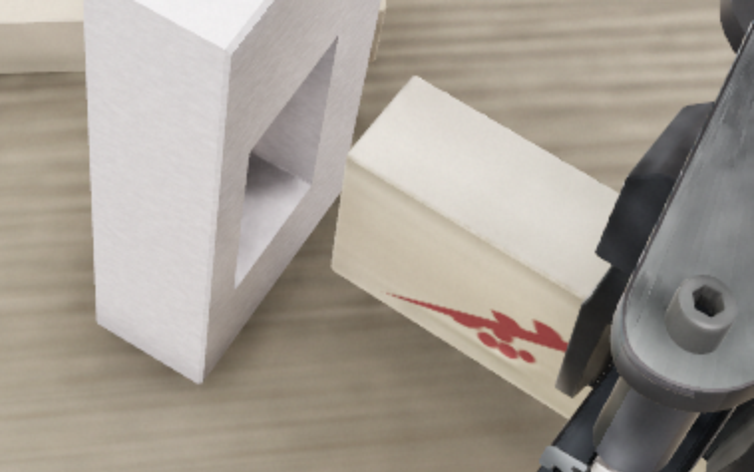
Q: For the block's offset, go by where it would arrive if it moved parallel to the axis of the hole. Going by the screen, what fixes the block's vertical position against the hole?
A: Bring it lower

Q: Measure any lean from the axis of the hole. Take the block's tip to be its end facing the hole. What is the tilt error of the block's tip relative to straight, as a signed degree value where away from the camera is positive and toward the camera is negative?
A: +3°

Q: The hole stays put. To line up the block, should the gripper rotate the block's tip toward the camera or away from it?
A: Rotate the tip 3° toward the camera.

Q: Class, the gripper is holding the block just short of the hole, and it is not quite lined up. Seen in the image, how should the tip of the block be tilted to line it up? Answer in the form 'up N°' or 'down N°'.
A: down 2°

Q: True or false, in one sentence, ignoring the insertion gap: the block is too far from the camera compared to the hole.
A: True, it is too far from the camera.
